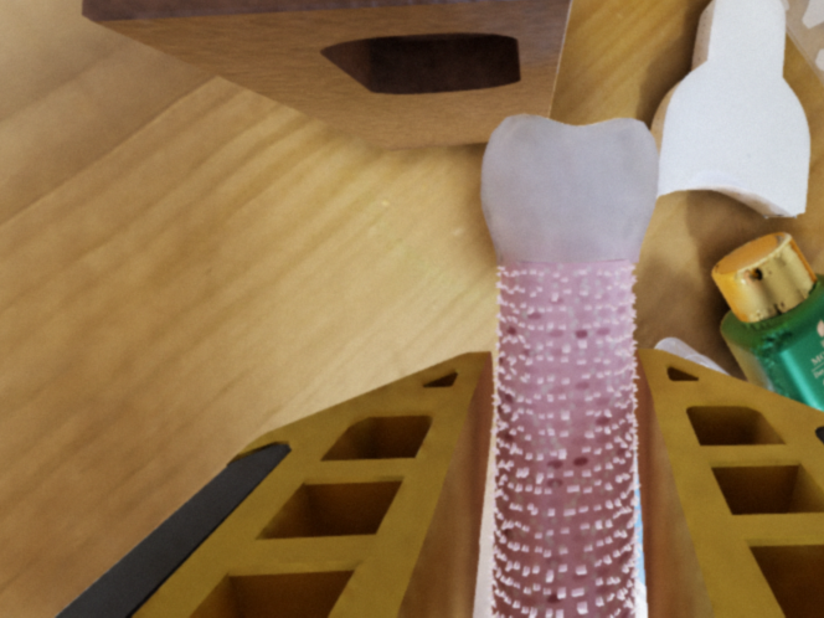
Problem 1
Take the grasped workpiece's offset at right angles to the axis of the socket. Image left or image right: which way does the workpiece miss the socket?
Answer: Image right
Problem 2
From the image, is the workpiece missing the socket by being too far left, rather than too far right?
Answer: No
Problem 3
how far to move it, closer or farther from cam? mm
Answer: closer, 1.0 mm
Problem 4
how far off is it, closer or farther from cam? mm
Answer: farther, 1.0 mm
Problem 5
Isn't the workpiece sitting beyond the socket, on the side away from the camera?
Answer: Yes
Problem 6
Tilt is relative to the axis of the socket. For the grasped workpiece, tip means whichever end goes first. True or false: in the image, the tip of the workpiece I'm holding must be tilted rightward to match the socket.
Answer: False
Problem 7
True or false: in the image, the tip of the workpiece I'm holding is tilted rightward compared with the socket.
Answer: True
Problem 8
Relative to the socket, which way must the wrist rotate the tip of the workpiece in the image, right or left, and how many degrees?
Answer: Left, 7 degrees
